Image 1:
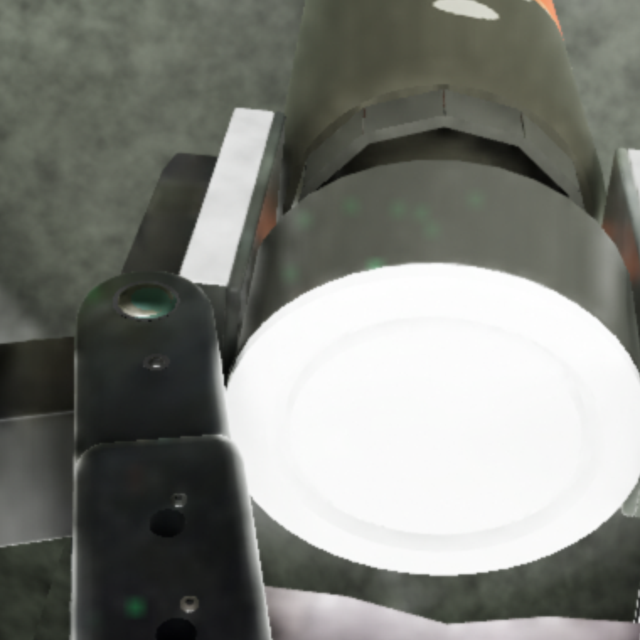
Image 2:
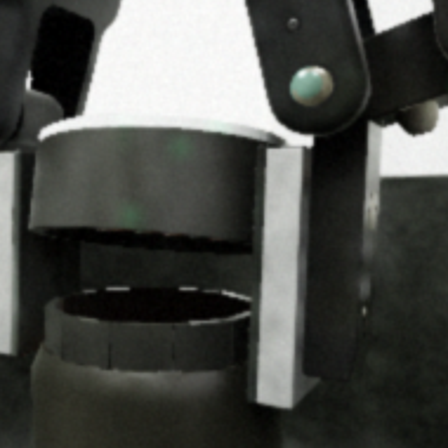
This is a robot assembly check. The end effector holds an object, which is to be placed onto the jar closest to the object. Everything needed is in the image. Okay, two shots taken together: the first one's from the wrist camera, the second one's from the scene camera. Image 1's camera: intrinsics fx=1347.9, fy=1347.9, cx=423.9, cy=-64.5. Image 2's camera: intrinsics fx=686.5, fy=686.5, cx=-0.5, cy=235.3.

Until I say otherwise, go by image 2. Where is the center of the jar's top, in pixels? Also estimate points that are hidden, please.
(150, 303)
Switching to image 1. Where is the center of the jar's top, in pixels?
(439, 257)
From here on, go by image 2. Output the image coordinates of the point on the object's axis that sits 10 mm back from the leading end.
(157, 183)
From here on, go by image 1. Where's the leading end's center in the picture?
(439, 311)
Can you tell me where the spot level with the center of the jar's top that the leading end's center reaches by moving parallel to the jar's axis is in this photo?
(436, 259)
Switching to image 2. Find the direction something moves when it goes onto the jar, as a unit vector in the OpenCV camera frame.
[0.03, 1.00, 0.08]
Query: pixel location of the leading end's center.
(151, 242)
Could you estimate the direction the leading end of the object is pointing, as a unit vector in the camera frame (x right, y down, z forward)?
[-0.10, 0.99, -0.06]
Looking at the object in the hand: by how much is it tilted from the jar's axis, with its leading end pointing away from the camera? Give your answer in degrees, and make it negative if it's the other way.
-9.4
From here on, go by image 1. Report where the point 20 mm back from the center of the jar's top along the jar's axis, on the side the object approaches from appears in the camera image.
(444, 365)
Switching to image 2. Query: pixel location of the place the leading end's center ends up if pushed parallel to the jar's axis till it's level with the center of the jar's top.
(152, 303)
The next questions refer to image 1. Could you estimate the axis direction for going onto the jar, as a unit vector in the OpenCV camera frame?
[-0.02, -0.31, 0.95]
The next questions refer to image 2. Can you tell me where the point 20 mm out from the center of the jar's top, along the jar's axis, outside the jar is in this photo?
(148, 184)
